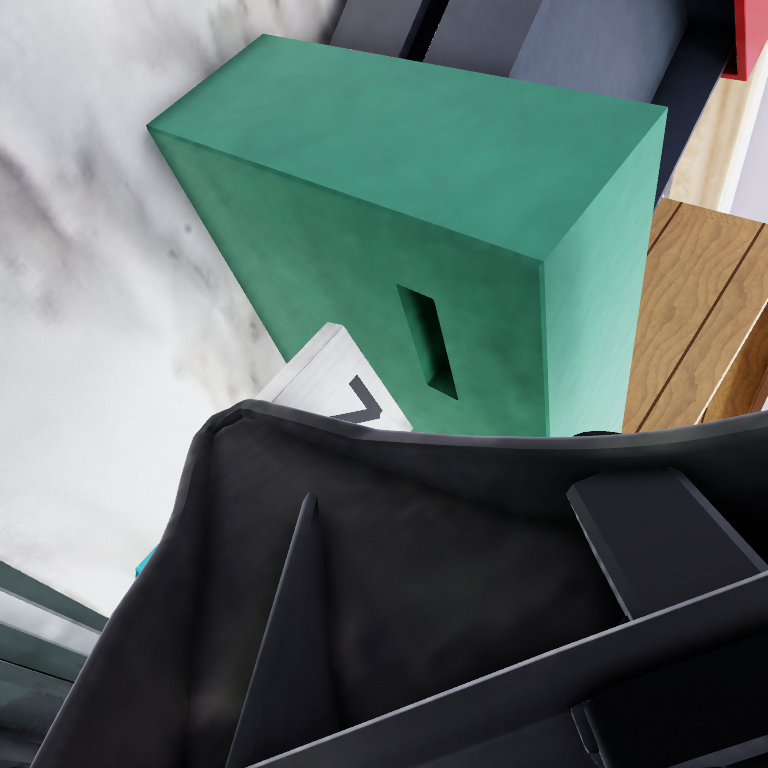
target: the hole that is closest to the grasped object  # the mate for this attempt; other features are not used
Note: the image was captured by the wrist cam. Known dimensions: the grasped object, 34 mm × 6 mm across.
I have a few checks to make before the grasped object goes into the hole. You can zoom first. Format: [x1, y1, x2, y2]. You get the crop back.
[260, 220, 560, 520]
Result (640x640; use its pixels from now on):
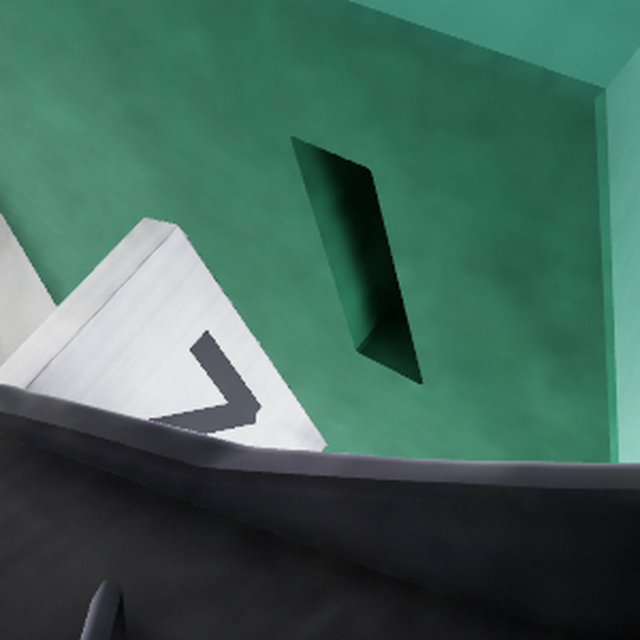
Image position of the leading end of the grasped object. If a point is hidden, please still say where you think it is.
(241, 335)
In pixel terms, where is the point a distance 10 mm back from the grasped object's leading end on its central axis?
(181, 403)
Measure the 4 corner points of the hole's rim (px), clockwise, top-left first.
(289, 134), (370, 169), (424, 386), (356, 351)
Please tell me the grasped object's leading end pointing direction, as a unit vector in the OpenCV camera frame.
[0.62, -0.71, 0.34]
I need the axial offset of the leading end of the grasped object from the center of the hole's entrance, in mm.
14 mm
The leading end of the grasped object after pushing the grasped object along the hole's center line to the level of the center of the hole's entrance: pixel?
(319, 245)
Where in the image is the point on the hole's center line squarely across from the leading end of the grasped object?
(285, 364)
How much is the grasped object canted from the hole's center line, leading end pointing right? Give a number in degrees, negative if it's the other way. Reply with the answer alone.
0.7
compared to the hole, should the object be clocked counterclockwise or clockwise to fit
clockwise
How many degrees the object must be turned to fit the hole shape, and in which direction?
19.3° clockwise
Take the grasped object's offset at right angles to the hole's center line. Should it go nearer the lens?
Yes
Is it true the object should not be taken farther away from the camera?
Yes
